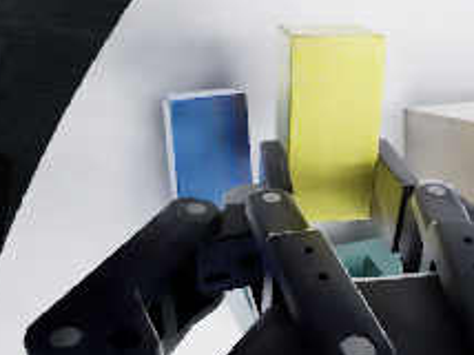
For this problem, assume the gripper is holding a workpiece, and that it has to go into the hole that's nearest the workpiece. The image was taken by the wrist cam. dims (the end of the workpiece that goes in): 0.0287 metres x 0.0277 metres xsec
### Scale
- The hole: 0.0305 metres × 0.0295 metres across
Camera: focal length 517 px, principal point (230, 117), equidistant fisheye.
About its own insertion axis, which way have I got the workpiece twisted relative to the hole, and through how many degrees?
Clockwise, through 10 degrees.
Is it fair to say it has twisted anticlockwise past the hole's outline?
No
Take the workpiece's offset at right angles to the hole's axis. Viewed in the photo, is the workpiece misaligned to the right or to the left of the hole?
Left
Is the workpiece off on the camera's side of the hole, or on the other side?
the camera's side
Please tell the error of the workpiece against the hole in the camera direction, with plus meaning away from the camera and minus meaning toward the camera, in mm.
-4.0 mm
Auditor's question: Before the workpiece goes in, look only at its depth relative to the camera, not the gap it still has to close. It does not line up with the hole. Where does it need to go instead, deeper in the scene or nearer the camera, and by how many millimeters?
Deeper in the scene, 4.0 mm
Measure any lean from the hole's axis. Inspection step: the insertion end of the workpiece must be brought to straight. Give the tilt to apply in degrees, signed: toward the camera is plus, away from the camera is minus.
-4°
